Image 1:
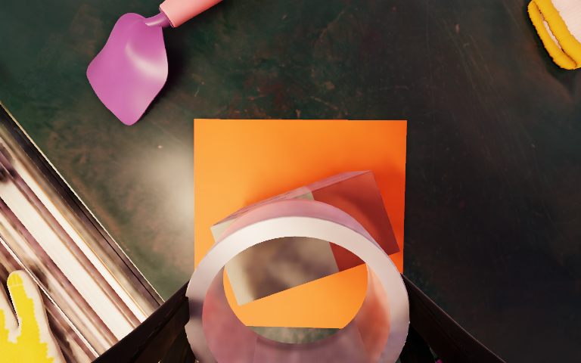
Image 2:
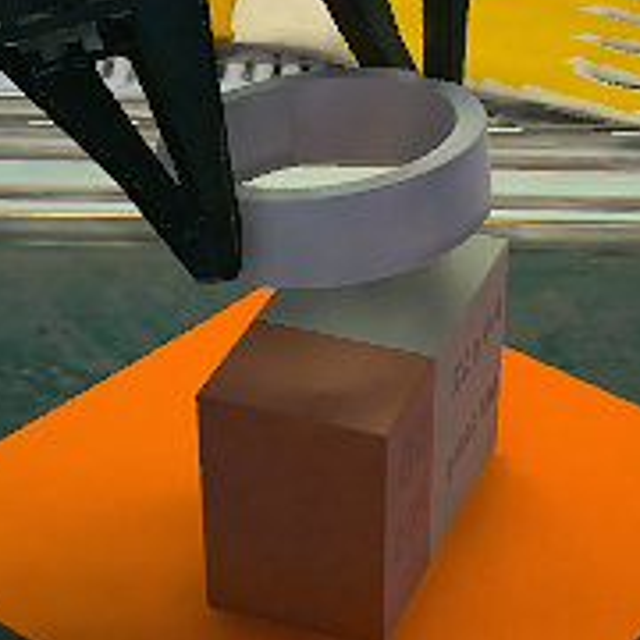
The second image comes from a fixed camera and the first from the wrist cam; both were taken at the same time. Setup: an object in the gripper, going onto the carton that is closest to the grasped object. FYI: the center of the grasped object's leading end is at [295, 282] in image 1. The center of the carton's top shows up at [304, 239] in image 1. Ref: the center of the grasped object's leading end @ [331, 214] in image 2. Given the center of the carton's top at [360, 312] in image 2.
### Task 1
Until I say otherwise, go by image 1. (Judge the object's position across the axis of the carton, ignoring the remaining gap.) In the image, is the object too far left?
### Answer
Yes

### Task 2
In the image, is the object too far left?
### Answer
Yes

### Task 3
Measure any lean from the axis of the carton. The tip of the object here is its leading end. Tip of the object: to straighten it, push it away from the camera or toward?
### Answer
Away

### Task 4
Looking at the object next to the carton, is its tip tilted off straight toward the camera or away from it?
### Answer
Its tip is tilted off toward the camera.

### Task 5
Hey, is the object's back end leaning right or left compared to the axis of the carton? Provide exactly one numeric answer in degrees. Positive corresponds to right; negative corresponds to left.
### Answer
0

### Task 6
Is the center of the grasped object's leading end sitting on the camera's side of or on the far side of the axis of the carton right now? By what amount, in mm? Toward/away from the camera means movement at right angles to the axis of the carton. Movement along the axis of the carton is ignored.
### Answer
15 mm to the far side
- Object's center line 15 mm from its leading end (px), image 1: [295, 306]
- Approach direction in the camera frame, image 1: [0.02, -0.03, 1.00]
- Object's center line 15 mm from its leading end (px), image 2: [324, 162]
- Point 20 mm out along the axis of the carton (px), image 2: [360, 246]
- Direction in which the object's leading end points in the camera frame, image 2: [0.09, 0.80, 0.59]
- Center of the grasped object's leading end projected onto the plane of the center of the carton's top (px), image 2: [331, 284]
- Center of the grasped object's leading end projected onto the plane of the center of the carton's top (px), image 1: [295, 264]
